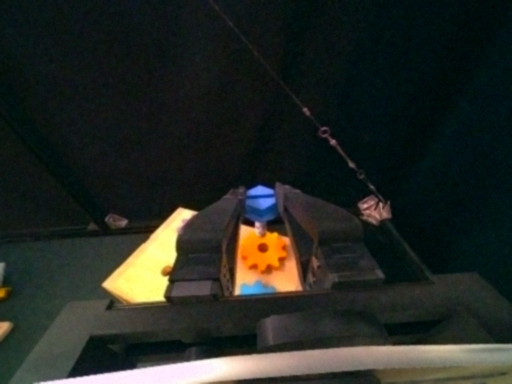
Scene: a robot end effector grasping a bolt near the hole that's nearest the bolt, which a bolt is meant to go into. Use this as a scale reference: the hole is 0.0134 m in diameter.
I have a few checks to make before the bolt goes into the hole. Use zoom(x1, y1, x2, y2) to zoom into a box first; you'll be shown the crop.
zoom(200, 190, 300, 290)
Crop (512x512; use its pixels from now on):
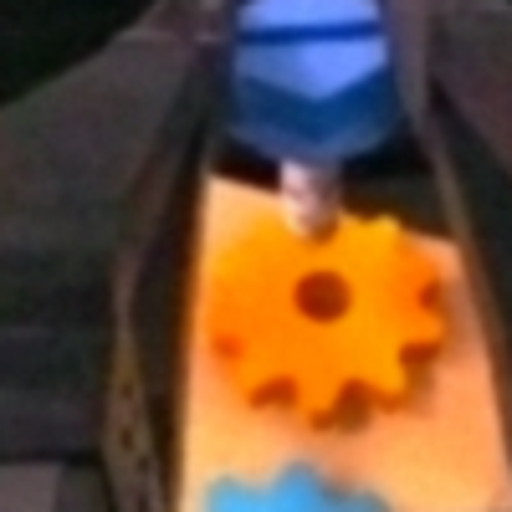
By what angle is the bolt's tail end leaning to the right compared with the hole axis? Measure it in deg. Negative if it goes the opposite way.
1
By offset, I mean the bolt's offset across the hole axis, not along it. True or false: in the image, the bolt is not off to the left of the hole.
False
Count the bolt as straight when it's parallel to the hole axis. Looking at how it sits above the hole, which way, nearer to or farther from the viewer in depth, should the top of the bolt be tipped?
Away from the viewer
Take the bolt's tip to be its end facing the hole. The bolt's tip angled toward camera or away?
away
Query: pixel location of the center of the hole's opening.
[323, 294]
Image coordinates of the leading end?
[311, 225]
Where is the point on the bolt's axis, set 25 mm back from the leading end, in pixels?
[311, 155]
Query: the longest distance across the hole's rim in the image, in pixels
60 px
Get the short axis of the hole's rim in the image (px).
52 px
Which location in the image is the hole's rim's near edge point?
[324, 321]
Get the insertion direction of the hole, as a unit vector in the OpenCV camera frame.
[0.05, 0.77, 0.63]
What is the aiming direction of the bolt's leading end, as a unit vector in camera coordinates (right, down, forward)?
[0.02, 0.70, 0.72]
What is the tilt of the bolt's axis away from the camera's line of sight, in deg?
31°
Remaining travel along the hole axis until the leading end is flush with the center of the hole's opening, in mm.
25 mm
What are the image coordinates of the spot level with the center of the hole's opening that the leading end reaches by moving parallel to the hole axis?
[315, 295]
